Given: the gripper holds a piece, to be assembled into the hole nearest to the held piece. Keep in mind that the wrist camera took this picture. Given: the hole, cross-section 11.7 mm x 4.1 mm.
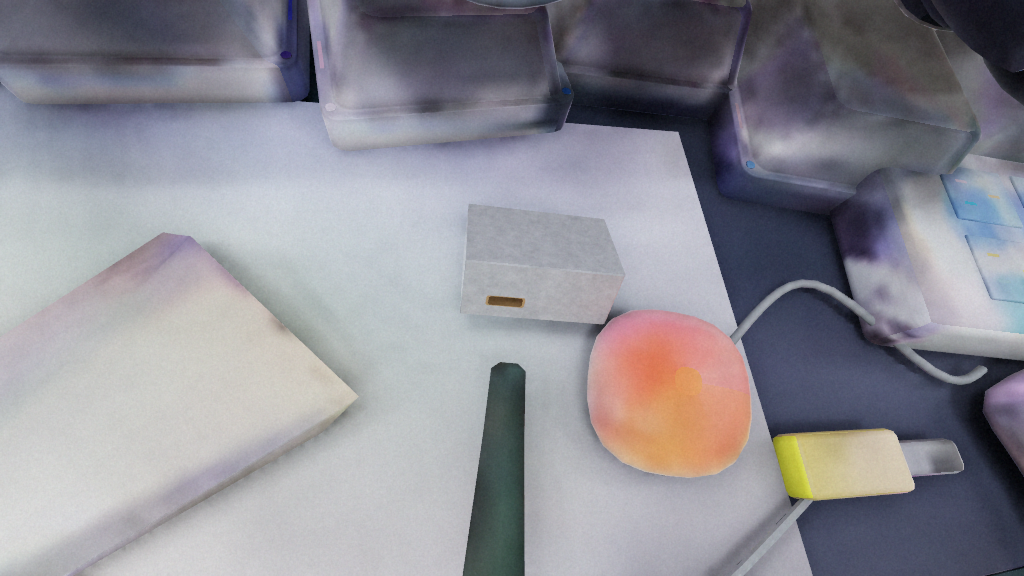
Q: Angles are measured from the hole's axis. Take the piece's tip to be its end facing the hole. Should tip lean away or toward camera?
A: toward

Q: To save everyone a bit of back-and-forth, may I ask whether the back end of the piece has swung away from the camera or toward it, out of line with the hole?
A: Toward

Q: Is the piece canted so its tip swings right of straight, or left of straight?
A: Right

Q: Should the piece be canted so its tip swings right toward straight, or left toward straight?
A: Left
